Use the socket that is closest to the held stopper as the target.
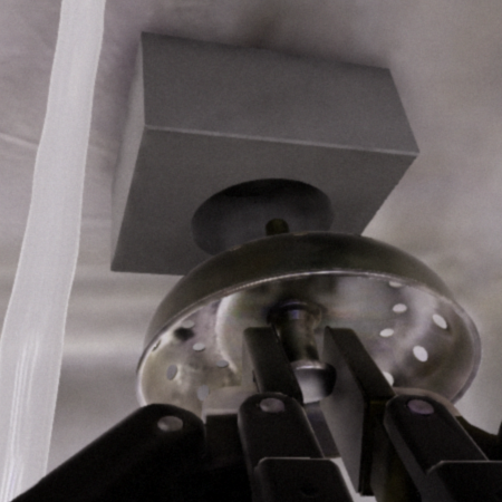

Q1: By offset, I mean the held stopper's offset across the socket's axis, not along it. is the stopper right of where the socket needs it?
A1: yes
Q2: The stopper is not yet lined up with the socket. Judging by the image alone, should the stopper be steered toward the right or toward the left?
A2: Toward the left
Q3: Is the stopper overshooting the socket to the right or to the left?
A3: right
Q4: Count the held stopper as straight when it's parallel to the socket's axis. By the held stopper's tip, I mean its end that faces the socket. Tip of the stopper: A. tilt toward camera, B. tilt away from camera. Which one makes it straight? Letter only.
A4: A
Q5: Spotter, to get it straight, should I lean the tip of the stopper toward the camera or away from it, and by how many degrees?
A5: Toward the camera, 10°
